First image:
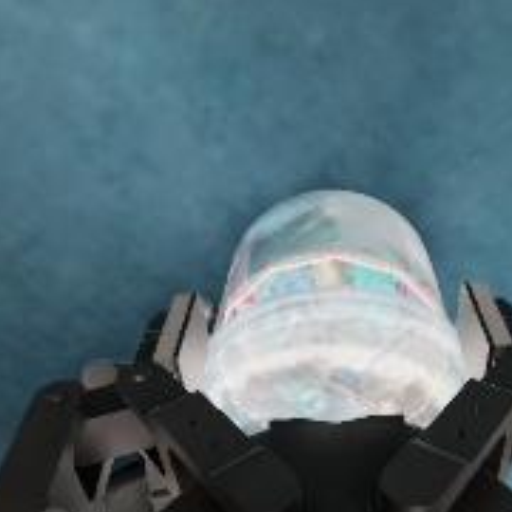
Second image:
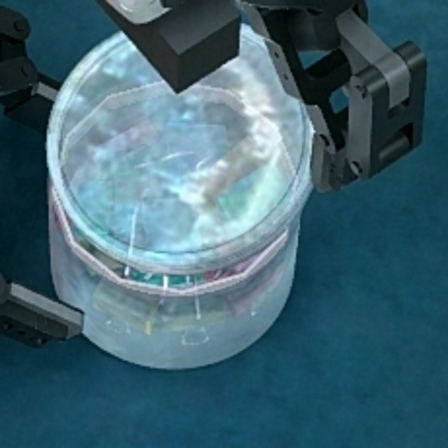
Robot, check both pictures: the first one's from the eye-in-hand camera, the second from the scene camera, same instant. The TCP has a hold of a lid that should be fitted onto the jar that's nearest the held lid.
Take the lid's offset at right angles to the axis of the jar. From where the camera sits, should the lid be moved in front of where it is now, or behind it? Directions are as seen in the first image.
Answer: behind
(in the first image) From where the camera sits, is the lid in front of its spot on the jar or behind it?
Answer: in front
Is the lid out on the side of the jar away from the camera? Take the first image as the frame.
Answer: No
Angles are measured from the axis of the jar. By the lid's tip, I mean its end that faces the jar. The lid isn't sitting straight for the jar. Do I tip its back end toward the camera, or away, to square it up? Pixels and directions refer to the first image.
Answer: Toward
